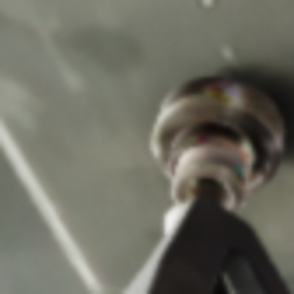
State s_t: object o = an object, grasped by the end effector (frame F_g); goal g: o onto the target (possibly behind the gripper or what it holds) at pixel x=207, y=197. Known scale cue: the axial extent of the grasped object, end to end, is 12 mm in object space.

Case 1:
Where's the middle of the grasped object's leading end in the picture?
(191, 216)
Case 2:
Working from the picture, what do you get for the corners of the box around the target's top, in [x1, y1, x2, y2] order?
[170, 169, 244, 222]
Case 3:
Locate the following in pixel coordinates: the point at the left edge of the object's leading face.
(164, 216)
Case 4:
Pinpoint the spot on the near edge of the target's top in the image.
(213, 170)
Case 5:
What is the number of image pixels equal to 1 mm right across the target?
4.6
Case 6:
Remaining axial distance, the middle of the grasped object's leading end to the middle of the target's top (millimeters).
7.9 mm
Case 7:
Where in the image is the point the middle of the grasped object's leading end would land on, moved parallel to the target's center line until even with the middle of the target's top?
(197, 190)
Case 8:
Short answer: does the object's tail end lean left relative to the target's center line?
no
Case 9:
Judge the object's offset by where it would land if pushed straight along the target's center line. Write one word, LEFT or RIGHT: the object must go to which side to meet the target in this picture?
RIGHT
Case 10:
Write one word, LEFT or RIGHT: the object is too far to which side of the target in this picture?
LEFT
